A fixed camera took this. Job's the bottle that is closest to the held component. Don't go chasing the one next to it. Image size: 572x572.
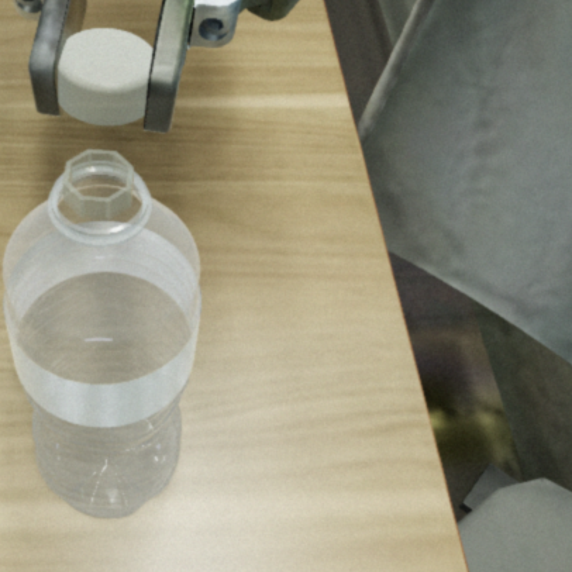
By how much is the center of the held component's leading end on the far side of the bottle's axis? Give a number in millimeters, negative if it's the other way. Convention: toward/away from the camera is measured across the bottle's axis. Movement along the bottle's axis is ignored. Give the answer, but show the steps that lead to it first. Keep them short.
Lower end at (105, 93), bottle at (98, 174)
Gap along the axis ≈ 23.8 mm
Pushed straight on, it lands at (106, 158)
Its miss has a component of 15.8 px further from the camera
Scale that way ≈ 2.66 px/mm
Offset = 15.8 / 2.66 = 5.9 mm
So: 5.9
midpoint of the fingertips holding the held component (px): (101, 102)
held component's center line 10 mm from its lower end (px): (107, 60)
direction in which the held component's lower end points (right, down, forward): [-0.09, 0.62, 0.78]
